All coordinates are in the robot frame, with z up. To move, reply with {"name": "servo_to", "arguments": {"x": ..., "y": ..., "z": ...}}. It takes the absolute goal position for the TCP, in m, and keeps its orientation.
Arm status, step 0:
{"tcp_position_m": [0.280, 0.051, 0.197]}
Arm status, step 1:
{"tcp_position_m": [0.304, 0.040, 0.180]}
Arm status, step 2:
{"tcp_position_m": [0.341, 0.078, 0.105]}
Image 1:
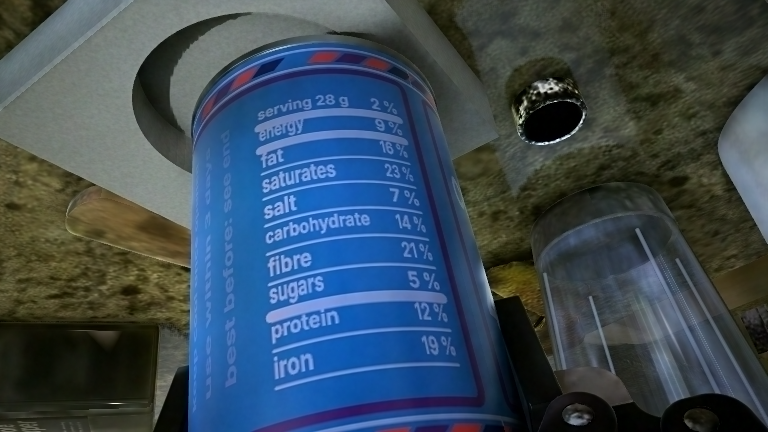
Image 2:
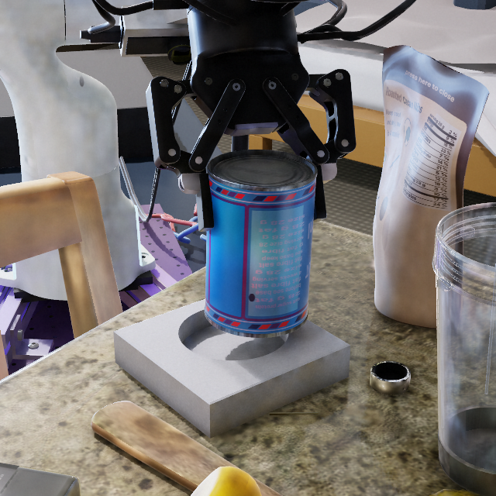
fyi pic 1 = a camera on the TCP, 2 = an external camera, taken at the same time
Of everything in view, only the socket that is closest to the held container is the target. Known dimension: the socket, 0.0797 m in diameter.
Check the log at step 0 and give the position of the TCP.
[0.280, 0.051, 0.197]

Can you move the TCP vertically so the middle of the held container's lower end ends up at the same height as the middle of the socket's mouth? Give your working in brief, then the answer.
Now at [0.341, 0.078, 0.105]
Move by [0.000, 0.000, -0.013]
x: 0.341 + 0.000 = 0.341
y: 0.078 + 0.000 = 0.078
z: 0.105 - 0.013 = 0.092
Answer: {"name": "servo_to", "arguments": {"x": 0.341, "y": 0.078, "z": 0.092}}
